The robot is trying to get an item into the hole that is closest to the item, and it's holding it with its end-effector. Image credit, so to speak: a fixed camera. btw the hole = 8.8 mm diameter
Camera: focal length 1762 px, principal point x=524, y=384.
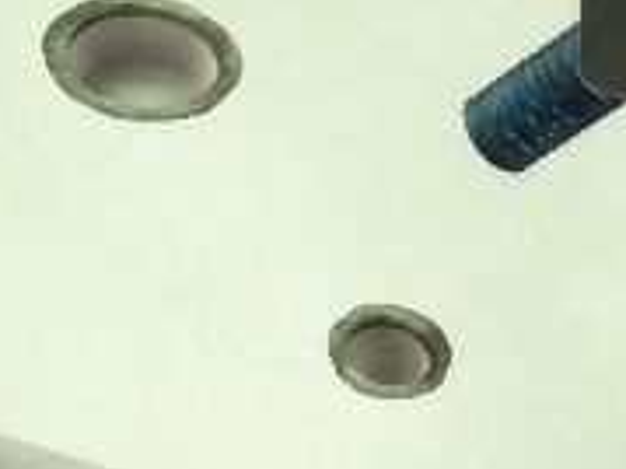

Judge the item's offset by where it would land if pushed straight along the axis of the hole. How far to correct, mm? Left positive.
4.6 mm

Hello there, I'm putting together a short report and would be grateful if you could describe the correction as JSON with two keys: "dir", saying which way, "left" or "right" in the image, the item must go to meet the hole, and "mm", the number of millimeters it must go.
{"dir": "left", "mm": 4.6}

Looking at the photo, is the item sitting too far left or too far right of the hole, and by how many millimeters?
Too far right, 4.6 mm

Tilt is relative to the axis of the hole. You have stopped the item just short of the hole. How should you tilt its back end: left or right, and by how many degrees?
Left, 31.9°

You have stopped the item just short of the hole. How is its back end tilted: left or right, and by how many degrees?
Right, 31.9°
